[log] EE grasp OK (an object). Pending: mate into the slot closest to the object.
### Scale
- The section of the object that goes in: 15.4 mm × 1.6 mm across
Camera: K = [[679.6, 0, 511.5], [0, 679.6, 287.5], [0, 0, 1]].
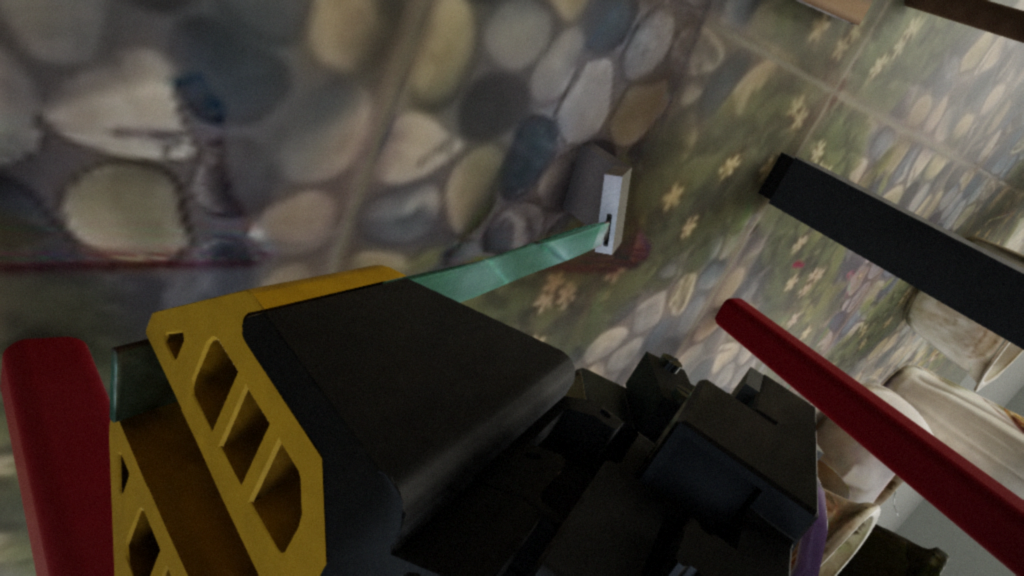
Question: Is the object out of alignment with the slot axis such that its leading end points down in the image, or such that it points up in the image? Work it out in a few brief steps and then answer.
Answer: Leading end at (604, 233)
50 mm back along its center line: (576, 242)
If it were straight, that would be at (583, 257)
The difference has a component of 13.8 px up in the image
At about 1.97 px/mm, that's 13.8 / 1.97 = 7.0 mm
Its back end leans asin(7.0 / 50) = 8° that way, so its leading end points down in the image
Answer: down
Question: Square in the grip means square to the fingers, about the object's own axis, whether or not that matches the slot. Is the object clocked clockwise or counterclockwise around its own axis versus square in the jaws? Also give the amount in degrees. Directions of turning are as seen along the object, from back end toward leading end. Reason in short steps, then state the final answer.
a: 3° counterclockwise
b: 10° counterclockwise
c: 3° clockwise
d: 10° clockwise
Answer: Across its leading end, its midline runs from (599, 245) to (609, 220)
Square in the fingers, that would run from (597, 244) to (611, 221)
So it's rolled about 10° counterclockwise
Answer: b
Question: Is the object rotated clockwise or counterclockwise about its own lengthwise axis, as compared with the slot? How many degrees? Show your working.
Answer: Across its leading end, its midline runs from (599, 245) to (609, 220)
Matched to the slot, that would run from (602, 246) to (606, 220)
So it's rolled about 12° clockwise
Answer: clockwise, 12°
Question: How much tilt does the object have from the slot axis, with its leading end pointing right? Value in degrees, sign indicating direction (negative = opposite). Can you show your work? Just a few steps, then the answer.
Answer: Leading end at (604, 233)
50 mm back along its center line: (576, 242)
If it were straight, that would be at (583, 257)
The difference has a component of 8.3 px left
At about 2.0 px/mm, that's 8.3 / 2.0 = 4.2 mm
Its back end leans asin(4.2 / 50) = 5° that way, so its leading end points right
Answer: 5
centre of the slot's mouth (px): (607, 230)
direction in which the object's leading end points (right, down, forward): [0.40, -0.16, 0.90]
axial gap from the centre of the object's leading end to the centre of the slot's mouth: 1.3 mm
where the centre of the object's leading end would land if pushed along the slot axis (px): (604, 233)
